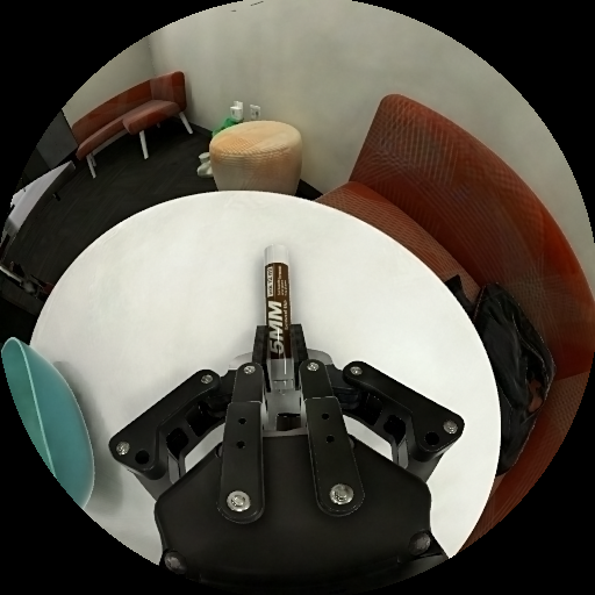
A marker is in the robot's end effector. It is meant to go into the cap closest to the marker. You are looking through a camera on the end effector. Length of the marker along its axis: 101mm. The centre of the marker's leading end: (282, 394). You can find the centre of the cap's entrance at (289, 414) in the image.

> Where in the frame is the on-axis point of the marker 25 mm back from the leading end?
(280, 355)
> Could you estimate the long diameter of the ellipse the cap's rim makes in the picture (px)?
24
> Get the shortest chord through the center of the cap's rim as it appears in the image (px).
4
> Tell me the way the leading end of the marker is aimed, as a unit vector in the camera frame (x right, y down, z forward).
[0.07, 0.94, -0.33]
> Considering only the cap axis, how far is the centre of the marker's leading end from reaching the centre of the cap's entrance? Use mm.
12.7 mm
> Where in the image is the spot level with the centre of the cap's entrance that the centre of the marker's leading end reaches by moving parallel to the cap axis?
(282, 413)
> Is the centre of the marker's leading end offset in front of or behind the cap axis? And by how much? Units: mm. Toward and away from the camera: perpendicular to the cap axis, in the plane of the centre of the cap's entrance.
Can't tell exactly from this view: probably between 10.0 mm in front and 9.0 mm behind. A closer look or another angle would help.
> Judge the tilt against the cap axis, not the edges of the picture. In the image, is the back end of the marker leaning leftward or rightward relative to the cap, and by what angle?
Leftward, 6°
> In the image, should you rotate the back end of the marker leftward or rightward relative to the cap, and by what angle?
Rightward, 6°
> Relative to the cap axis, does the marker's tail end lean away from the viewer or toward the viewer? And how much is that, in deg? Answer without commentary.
3 deg toward
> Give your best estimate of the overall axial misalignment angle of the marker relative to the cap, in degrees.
7
